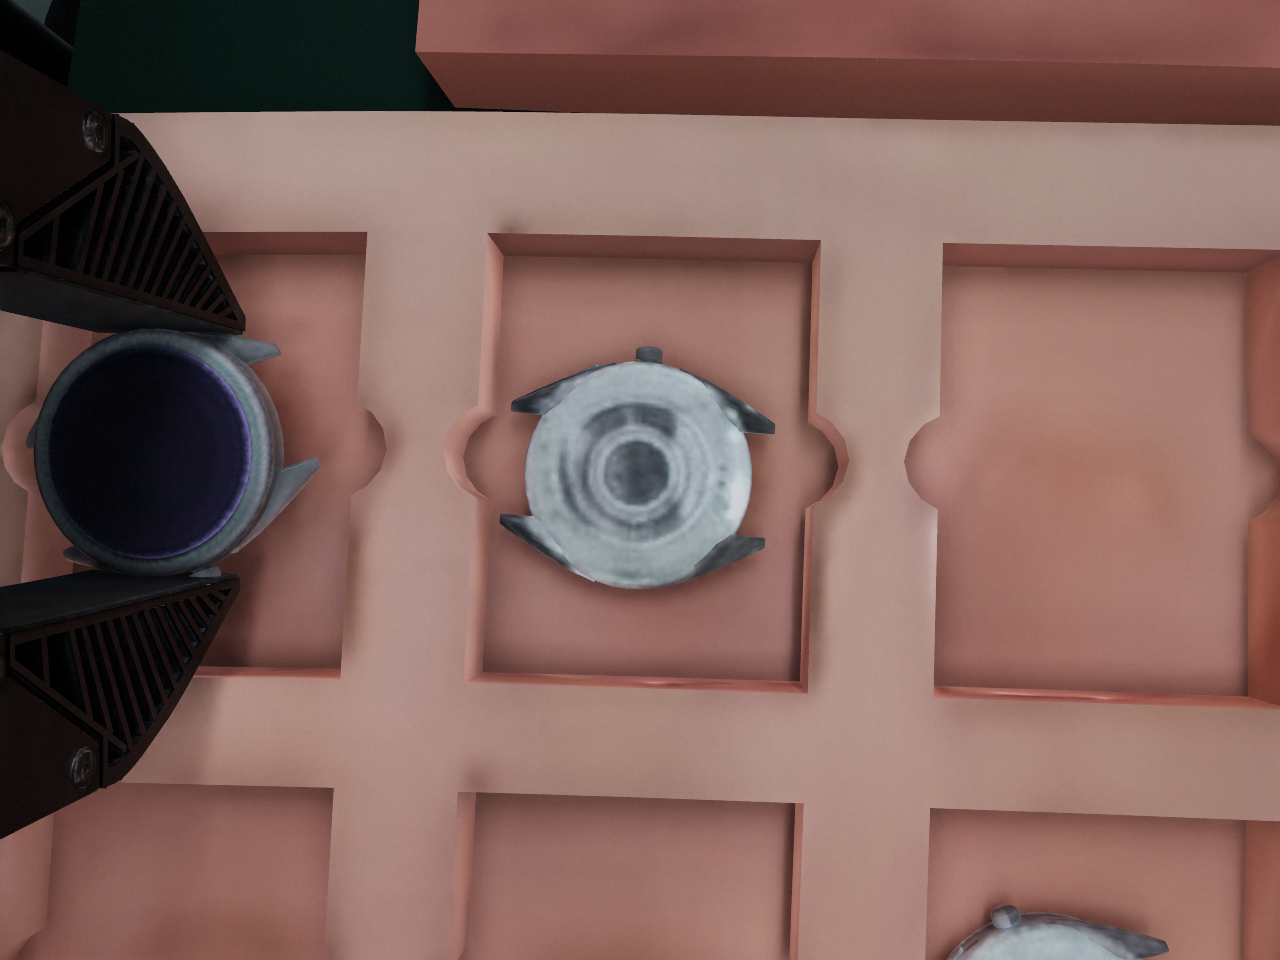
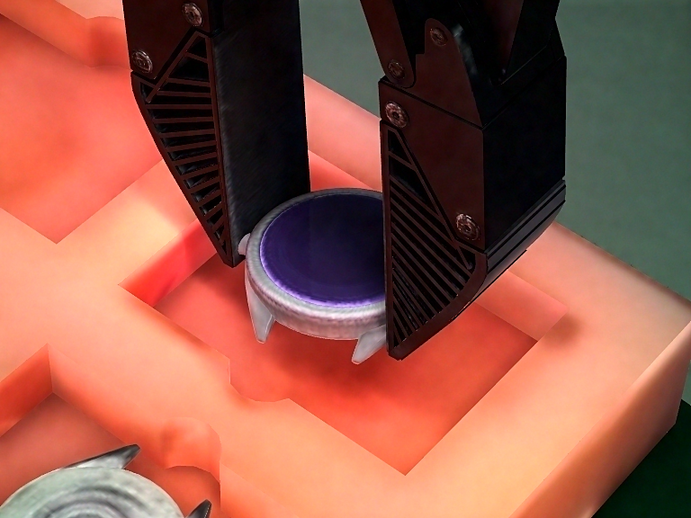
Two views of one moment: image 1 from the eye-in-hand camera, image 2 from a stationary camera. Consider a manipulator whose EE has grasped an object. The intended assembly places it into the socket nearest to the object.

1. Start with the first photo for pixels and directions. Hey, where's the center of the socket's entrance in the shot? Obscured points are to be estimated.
(192, 452)
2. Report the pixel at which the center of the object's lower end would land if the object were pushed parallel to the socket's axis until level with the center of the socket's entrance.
(187, 454)
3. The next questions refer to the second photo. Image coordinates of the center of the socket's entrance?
(343, 297)
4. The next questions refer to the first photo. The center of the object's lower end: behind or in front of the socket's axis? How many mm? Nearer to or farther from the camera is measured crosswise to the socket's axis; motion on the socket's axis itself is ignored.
Behind, 0.8 mm
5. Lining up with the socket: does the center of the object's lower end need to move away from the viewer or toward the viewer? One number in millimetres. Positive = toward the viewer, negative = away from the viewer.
0.8
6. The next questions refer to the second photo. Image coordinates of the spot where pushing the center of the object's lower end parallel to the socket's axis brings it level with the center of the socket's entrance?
(344, 293)
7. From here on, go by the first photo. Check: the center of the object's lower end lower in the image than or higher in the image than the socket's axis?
Lower
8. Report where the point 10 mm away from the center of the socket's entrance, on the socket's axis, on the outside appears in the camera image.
(165, 447)
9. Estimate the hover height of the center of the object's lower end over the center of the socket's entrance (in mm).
3.5 mm
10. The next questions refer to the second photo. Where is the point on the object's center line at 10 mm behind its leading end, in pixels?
(343, 248)
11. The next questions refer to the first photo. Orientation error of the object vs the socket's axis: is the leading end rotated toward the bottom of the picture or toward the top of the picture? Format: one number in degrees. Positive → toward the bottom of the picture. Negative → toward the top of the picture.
-3.6
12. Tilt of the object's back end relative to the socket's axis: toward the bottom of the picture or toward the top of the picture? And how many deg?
Down, 3.6 degrees
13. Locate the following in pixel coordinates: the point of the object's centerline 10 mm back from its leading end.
(147, 452)
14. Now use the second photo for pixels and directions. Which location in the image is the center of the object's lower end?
(344, 282)
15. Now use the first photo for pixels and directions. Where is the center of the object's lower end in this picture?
(178, 453)
